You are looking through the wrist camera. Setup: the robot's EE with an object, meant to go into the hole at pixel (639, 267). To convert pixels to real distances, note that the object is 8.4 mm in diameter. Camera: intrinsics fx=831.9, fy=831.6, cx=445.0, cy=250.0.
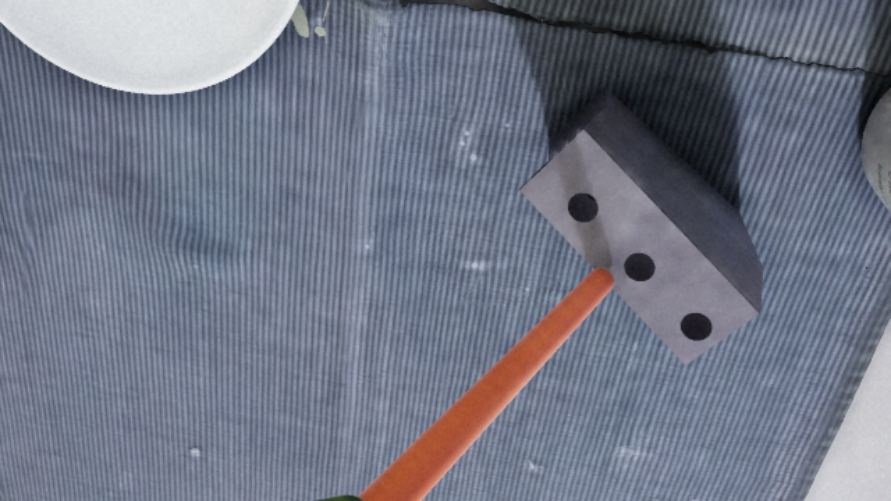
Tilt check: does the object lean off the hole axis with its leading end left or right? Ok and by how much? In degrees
Right, 6°

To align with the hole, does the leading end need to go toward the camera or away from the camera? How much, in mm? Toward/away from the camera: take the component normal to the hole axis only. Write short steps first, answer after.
Leading end at (602, 279), hole at (639, 267)
Gap along the axis ≈ 3.2 mm
Pushed straight in, it lands at (604, 275)
Its miss has a component of 22.5 px away from the camera
Scale that way ≈ 2.88 px/mm
Offset = 22.5 / 2.88 = 7.8 mm
So: Toward, 7.8 mm

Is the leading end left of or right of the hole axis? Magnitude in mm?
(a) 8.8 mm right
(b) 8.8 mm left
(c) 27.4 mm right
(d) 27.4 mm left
b

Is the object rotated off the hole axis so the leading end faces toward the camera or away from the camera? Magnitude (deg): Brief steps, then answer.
If it were straight, the object would be seen about 24° from end-on
It's seen about 22° from end-on
Its rear end leans 24 - 22 = 2° toward the camera, so its leading end points away from the camera
So: Away, 2°

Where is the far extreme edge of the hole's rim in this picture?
(633, 279)

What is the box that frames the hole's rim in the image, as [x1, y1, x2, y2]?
[624, 252, 655, 281]

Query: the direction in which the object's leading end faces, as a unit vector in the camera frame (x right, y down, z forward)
[0.43, -0.25, 0.87]

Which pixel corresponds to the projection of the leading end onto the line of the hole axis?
(638, 270)

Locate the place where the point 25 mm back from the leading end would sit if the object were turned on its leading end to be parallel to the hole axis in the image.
(586, 309)
